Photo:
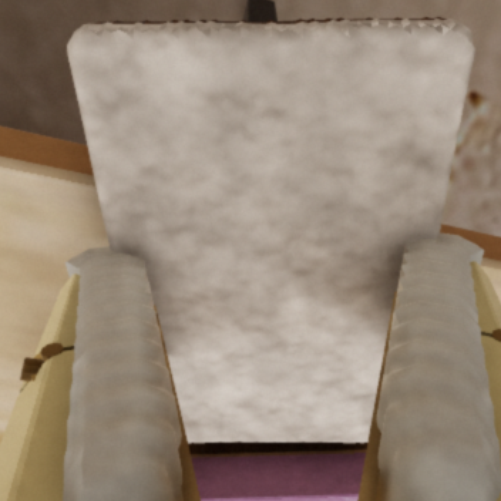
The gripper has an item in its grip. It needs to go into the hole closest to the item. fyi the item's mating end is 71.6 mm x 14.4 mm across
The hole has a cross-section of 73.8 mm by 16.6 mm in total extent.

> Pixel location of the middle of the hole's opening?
(256,427)

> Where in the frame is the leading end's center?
(274,429)

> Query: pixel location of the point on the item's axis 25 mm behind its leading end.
(273,365)

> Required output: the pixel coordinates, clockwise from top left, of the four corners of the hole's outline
(141,408), (370,400), (380,449), (132,457)

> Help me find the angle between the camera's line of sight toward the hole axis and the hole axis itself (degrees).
29 degrees

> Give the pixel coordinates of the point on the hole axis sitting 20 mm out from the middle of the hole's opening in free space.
(253,391)

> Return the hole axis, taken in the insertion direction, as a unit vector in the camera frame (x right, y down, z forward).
[0.02, 0.71, 0.71]

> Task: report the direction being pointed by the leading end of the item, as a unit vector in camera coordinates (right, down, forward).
[0.02, 0.84, 0.54]

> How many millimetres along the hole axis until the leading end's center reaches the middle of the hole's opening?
4.7 mm

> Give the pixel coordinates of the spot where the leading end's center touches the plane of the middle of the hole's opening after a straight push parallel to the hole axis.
(275,437)

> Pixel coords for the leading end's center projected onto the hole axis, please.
(255,419)

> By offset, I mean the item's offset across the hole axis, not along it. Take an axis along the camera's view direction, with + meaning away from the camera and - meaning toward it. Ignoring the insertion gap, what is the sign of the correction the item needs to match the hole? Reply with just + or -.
+

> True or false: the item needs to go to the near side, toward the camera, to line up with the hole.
False

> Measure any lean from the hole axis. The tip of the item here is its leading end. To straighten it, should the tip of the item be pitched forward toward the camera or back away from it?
The tip should be pitched back away from the camera.

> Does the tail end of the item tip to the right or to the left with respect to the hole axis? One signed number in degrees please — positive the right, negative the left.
1

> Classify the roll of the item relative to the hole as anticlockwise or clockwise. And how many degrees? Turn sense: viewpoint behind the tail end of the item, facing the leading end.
clockwise, 1 degree

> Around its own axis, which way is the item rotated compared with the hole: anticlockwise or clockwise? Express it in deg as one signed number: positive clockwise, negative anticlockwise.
1
